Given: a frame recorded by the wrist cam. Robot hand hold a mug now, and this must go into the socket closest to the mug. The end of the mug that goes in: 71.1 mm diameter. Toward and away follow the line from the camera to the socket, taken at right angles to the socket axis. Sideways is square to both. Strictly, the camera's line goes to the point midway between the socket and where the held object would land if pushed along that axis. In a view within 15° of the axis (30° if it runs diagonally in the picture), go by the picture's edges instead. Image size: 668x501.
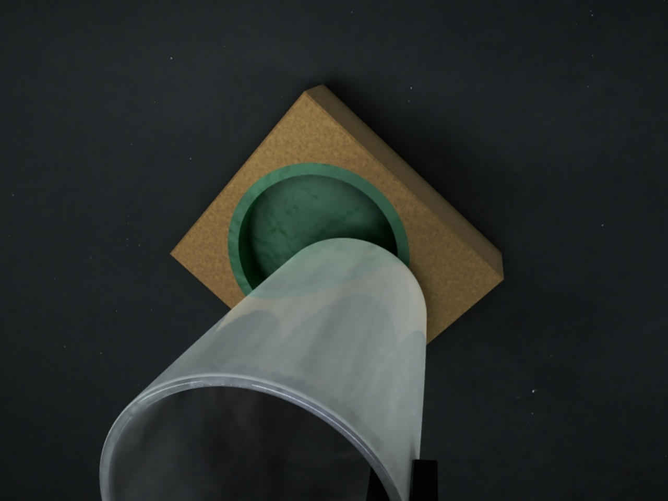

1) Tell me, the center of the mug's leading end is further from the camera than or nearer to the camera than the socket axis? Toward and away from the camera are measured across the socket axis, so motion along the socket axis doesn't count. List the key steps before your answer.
Leading end at (348, 310), socket at (316, 254)
Gap along the axis ≈ 2.6 mm
Pushed straight in, it lands at (349, 308)
Its miss has a component of 29.9 px further from the camera
Scale that way ≈ 2.03 px/mm
Offset = 29.9 / 2.03 = 14.7 mm
Answer: further

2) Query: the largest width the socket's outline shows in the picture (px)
163

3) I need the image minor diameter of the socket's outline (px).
148

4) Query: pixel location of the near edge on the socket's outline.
(353, 185)

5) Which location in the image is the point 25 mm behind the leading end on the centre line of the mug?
(336, 336)

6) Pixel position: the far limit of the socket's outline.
(282, 317)

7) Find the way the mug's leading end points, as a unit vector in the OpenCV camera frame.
[0.22, -0.33, 0.92]

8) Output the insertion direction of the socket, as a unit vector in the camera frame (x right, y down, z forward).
[0.21, -0.33, 0.92]

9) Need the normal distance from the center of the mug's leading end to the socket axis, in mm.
28.7
